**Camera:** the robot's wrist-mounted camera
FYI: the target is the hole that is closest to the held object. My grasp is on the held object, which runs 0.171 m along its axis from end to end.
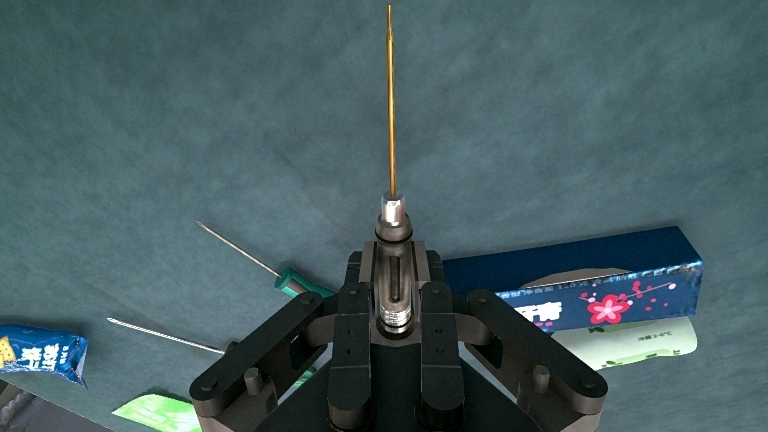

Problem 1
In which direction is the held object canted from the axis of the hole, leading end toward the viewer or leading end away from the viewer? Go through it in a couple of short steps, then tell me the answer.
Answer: If it were straight, the held object would be seen about 36° from end-on
It's seen about 39° from end-on
Its back end leans 39 - 36 = 3° away from the viewer, so its leading end points toward the viewer
So: toward
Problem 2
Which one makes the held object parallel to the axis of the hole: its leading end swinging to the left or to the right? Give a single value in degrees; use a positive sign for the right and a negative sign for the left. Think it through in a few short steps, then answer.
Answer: Leading end at (395, 322)
50 mm back along its center line: (394, 260)
If it were straight, that would be at (394, 263)
The difference has a component of 0.2 px to the right
At about 1.95 px/mm, that's 0.2 / 1.95 = 0.1 mm
Its back end leans asin(0.1 / 50) = 0° that way
So: 0
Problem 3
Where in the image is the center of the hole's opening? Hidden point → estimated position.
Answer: (395, 322)
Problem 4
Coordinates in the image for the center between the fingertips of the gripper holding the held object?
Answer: (394, 264)
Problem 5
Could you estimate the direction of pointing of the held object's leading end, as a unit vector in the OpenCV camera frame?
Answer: [0.03, 0.80, 0.60]
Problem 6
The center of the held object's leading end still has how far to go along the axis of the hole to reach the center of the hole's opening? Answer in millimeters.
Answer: 1.1 mm
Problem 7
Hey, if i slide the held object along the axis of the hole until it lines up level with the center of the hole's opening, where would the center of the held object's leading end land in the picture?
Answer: (395, 323)
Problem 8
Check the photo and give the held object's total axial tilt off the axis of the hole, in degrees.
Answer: 3
